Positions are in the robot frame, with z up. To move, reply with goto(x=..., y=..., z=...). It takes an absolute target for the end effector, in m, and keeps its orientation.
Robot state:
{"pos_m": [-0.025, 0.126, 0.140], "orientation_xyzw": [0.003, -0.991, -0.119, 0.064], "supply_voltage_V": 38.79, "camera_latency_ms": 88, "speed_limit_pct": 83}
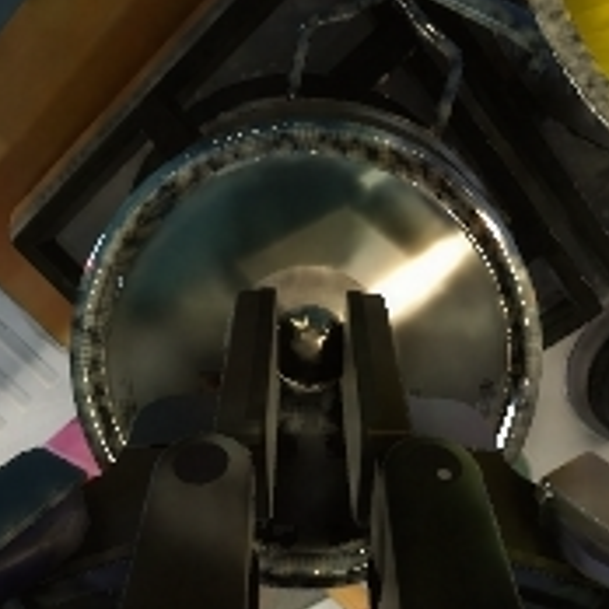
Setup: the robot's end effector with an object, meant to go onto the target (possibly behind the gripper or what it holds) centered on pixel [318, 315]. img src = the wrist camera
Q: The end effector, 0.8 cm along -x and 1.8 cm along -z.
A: goto(x=-0.033, y=0.126, z=0.122)
